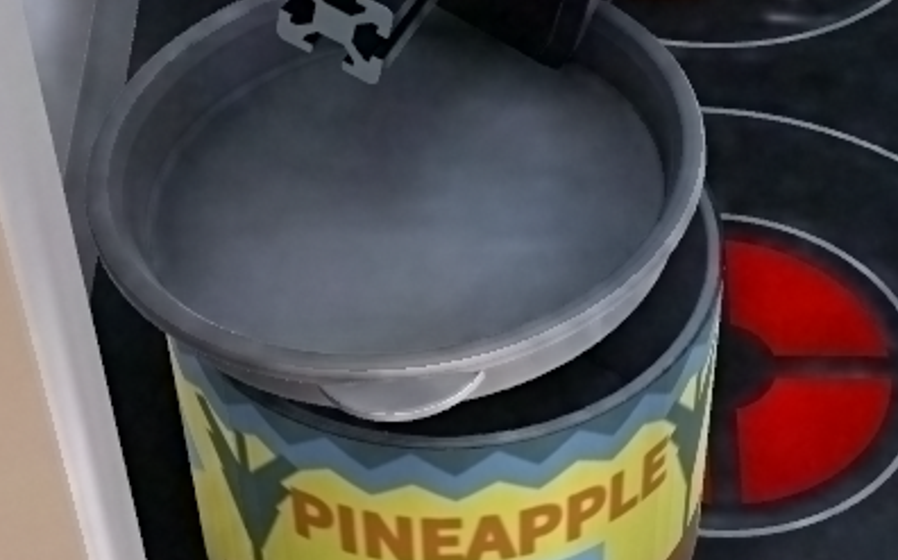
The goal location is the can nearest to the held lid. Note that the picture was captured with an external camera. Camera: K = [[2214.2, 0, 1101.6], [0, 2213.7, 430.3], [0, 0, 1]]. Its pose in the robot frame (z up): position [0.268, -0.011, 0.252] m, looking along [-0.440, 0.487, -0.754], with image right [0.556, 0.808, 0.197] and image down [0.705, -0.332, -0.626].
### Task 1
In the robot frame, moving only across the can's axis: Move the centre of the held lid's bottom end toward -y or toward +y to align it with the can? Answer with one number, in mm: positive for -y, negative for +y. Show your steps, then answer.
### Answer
Move to the right ≈ 3.5 mm, along [0.38, 0.93, 0.00]
Move away from the viewer ≈ 3.2 mm, along [-0.93, 0.38, 0.00]
y: 3.5 × 0.93 + 3.2 × 0.38 = 4.5 mm
Answer: -4.5
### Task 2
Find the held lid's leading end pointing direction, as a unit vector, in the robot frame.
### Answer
[0.07, 0.10, -0.99]
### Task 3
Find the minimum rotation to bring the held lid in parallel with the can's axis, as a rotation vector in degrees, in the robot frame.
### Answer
[-6, 4, 0]
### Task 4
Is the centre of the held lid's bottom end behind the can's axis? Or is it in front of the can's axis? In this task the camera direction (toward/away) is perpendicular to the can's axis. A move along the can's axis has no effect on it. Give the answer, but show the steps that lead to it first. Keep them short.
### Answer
Leading end at (416, 212), can at (448, 236)
Gap along the axis ≈ 7.2 mm
Pushed straight in, it lands at (418, 256)
Its miss has a component of 20.2 px toward the viewer
Scale that way ≈ 6.38 px/mm
Offset = 20.2 / 6.38 = 3.2 mm
Answer: In front
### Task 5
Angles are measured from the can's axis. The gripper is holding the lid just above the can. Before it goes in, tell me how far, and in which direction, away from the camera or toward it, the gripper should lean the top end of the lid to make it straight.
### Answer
2 degrees, toward the camera
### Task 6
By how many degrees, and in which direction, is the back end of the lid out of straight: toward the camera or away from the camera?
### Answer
2°, away from the camera
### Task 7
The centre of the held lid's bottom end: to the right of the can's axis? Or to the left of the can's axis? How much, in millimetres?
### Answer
3.5 mm left
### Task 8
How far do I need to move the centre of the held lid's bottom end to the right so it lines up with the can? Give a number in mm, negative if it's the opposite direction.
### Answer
+3.5
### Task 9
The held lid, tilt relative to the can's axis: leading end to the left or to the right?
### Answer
Right
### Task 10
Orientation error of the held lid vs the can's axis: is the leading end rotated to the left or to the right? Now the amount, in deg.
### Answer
7° right
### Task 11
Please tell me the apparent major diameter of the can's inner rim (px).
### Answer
535
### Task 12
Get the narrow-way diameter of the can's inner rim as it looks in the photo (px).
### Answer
371
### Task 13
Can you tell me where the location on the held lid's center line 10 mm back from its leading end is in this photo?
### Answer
(401, 146)
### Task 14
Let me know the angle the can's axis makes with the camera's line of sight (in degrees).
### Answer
44
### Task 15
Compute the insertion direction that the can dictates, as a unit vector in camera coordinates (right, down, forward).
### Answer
[-0.20, 0.63, 0.75]
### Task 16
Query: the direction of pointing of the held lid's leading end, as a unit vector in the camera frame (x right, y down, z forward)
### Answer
[-0.08, 0.64, 0.77]
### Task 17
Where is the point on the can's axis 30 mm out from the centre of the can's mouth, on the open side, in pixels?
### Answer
(441, 38)
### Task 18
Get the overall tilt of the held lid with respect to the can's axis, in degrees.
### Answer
7
